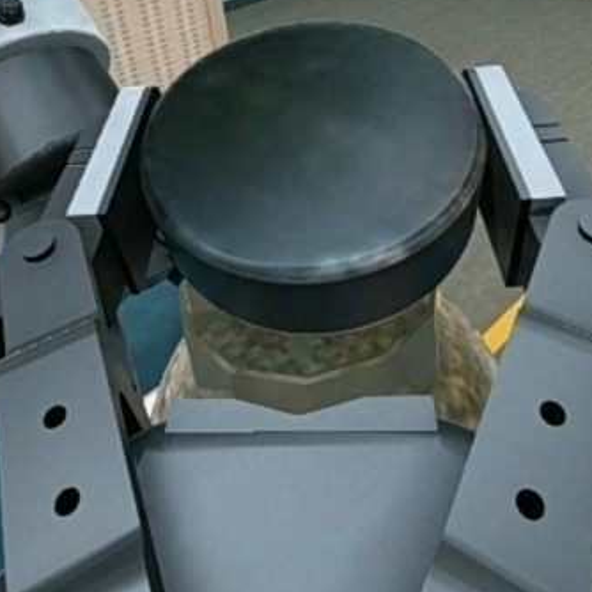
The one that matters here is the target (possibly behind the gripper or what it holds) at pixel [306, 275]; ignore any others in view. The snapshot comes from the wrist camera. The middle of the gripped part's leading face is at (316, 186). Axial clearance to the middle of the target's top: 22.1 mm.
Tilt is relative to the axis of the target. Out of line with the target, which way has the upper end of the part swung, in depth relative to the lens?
Toward the lens
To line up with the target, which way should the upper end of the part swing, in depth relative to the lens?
Away from the lens
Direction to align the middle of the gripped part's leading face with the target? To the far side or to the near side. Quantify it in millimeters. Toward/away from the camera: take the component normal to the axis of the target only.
near side, 0.7 mm
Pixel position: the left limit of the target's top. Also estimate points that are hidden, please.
(177, 292)
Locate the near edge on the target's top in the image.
(318, 383)
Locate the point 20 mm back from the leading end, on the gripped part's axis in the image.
(307, 121)
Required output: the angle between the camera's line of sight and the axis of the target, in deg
50°
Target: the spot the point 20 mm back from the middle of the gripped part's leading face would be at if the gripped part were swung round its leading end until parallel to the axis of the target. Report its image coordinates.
(305, 101)
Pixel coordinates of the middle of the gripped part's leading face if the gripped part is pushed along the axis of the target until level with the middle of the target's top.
(327, 270)
